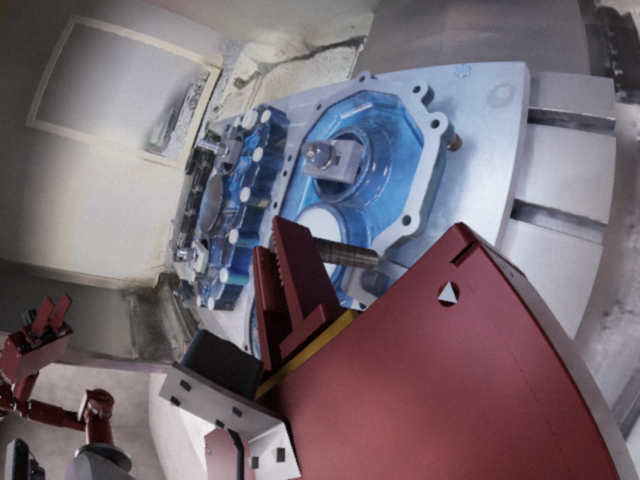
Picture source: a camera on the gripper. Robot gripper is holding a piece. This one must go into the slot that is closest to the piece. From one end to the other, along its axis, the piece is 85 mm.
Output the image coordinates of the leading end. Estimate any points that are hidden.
(370, 259)

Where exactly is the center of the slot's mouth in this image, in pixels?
(383, 287)

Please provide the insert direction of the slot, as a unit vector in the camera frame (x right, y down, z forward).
[0.74, 0.17, 0.65]

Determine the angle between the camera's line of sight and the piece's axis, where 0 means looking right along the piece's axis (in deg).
38.2

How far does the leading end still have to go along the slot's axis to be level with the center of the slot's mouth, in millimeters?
12.6 mm

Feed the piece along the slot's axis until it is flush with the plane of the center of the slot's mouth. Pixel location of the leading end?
(380, 261)

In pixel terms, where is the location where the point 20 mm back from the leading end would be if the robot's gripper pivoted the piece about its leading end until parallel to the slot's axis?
(352, 255)

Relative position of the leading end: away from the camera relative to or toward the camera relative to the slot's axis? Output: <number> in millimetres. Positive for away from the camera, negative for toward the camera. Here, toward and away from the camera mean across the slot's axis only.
6.2

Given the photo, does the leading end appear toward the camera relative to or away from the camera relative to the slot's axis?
away

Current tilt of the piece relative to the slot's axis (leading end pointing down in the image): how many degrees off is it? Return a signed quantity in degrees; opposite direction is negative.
-0.7

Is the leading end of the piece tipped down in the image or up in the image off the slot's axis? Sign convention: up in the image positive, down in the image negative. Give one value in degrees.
0.7
